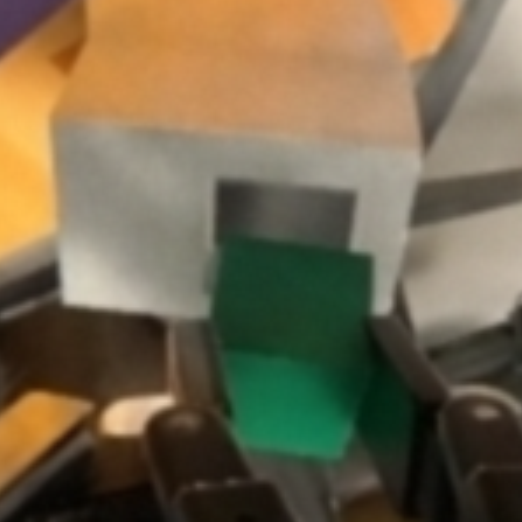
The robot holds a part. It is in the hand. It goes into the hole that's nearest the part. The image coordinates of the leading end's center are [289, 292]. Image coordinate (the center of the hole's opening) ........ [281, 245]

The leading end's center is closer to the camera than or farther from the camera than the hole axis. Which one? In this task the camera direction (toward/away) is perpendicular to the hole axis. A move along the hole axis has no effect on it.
farther

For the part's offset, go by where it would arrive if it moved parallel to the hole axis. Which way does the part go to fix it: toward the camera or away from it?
Toward the camera, 8.8 mm.

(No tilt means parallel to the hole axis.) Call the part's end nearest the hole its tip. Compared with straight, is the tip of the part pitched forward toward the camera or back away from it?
The tip is pitched forward toward the camera.

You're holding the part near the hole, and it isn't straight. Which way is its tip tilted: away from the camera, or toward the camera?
toward

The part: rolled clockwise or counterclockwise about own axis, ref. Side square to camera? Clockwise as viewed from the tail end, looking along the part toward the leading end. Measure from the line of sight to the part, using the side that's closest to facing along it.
clockwise

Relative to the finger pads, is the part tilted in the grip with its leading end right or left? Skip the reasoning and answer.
right

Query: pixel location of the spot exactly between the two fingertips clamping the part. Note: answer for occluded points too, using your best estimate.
[283, 357]

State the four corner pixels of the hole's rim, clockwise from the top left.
[208, 176], [368, 191], [348, 309], [203, 294]

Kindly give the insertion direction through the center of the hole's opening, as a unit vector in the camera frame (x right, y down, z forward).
[0.18, -0.61, 0.77]

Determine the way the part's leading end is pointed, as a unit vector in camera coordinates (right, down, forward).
[0.19, -0.69, 0.69]

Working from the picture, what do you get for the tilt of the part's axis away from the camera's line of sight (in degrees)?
47°

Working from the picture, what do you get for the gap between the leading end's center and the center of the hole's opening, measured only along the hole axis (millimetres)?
3.8 mm

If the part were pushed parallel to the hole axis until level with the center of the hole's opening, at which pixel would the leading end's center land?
[290, 280]
